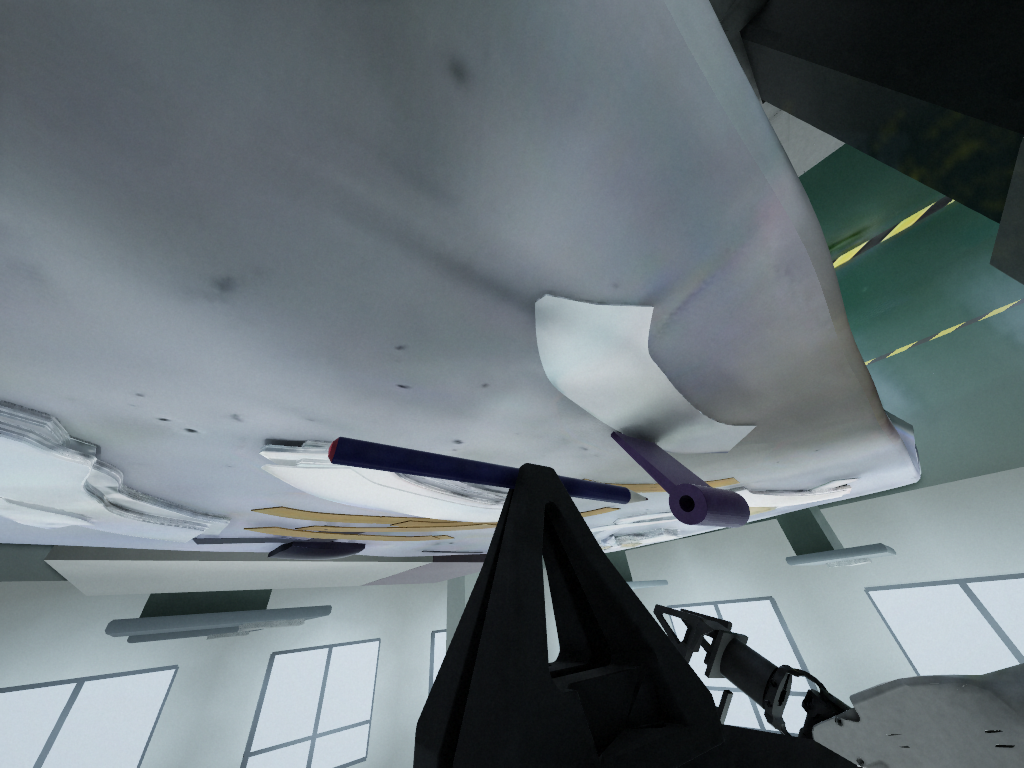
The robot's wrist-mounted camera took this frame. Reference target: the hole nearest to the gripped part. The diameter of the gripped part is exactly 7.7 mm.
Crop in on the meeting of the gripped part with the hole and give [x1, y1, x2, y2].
[590, 440, 740, 590]
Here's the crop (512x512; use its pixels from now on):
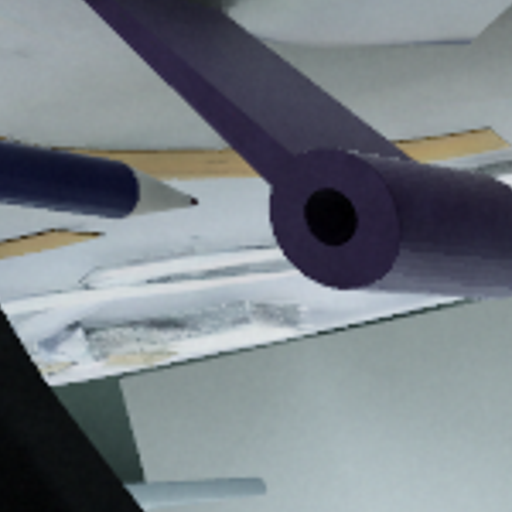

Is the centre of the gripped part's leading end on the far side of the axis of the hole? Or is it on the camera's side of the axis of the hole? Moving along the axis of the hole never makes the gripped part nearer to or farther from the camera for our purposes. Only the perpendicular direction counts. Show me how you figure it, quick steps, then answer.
Leading end at x=197, y=202, hole at x=330, y=216
Gap along the axis ≈ 36.5 mm
Pushed straight in, it lands at x=344, y=219
Its miss has a component of 14.0 px towards the camera
Scale that way ≈ 6.18 px/mm
Offset = 14.0 / 6.18 = 2.3 mm
Answer: camera's side

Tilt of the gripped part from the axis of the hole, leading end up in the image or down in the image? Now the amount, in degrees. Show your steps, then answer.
Leading end at x=197, y=202
30 mm back along its center line: x=53, y=179
If it were straight, that would be at x=50, y=185
The difference has a component of 6.2 px up in the image
At about 8.05 px/mm, that's 6.2 / 8.05 = 0.8 mm
Its back end leans asin(0.8 / 30) = 2° that way, so its leading end points down in the image
Answer: 2 degrees down
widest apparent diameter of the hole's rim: 60 px
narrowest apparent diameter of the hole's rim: 50 px
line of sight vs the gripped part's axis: 35 degrees
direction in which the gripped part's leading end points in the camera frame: [0.84, 0.27, 0.48]
